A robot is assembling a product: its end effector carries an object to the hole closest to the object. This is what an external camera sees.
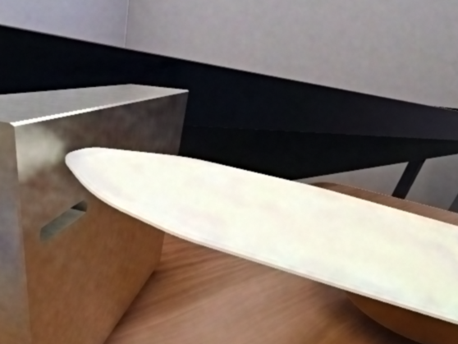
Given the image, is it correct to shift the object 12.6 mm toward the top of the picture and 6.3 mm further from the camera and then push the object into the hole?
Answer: No. That move goes the wrong way. Swing the object's tail end 6° toward the top of the picture and 11° nearer to the camera, pivoting on its leading end. Roll it 18° clockwise, as seen from its tail end. Move the object 12.6 mm toward the bottom of the picture and 6.3 mm further from the camera. Then guide it straight in.

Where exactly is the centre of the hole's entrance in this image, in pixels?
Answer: (66, 219)

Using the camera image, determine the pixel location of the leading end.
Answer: (66, 156)

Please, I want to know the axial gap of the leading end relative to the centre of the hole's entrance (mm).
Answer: 1.1 mm

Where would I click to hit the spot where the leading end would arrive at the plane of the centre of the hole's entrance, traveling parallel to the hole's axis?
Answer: (62, 155)
